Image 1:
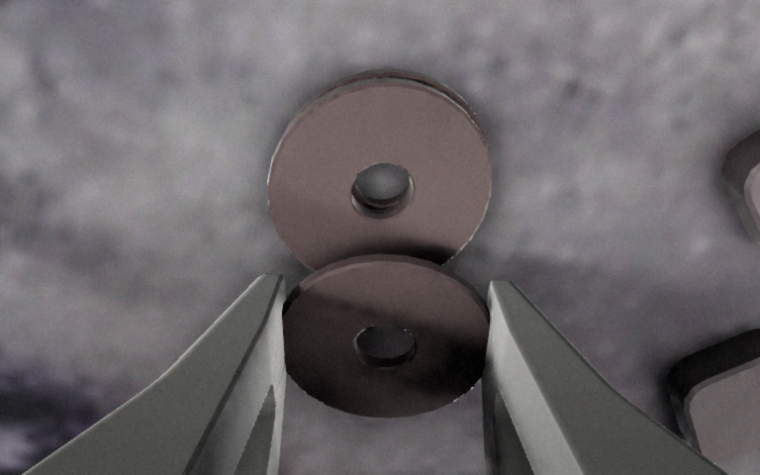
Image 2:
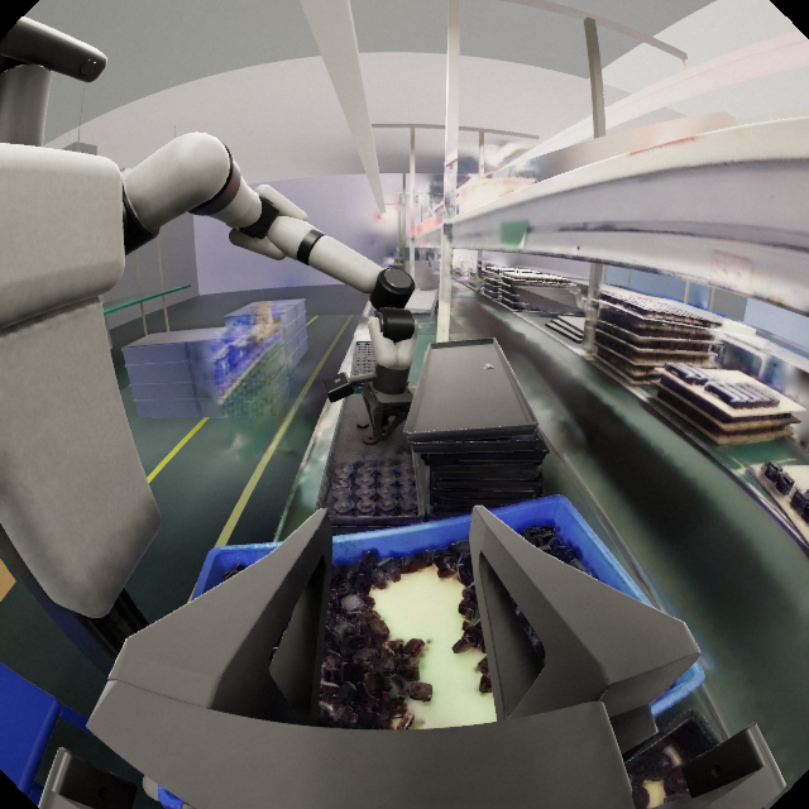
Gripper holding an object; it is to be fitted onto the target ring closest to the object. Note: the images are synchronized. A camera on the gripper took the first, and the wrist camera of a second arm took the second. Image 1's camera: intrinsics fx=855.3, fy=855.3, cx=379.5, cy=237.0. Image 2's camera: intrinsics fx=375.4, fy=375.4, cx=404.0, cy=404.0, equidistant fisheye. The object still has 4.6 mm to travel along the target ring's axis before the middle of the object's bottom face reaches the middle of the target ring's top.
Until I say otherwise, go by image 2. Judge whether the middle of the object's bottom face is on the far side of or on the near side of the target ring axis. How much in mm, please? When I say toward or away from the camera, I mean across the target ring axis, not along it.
far side, 5.6 mm

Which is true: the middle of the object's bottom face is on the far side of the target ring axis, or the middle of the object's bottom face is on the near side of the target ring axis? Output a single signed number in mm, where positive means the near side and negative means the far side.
-5.6

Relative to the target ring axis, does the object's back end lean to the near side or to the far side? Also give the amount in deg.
near side, 7 degrees

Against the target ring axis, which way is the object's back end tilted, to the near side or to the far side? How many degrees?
near side, 7 degrees

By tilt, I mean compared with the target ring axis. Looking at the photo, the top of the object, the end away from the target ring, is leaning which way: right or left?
right

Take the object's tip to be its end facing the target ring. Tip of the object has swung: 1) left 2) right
1
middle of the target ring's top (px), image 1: [382, 192]
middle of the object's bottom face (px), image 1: [385, 336]
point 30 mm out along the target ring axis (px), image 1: [428, 326]
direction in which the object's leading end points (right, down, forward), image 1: [0.02, -0.62, 0.79]
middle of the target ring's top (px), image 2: [370, 438]
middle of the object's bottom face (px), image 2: [380, 434]
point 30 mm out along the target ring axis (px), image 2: [369, 423]
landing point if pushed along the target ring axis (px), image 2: [380, 436]
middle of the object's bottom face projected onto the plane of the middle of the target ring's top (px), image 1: [380, 316]

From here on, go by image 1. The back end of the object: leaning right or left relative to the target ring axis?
left

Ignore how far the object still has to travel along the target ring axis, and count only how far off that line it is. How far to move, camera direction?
18.7 mm toward the camera.

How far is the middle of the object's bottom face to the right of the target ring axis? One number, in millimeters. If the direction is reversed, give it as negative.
-5.1

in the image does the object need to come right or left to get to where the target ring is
right
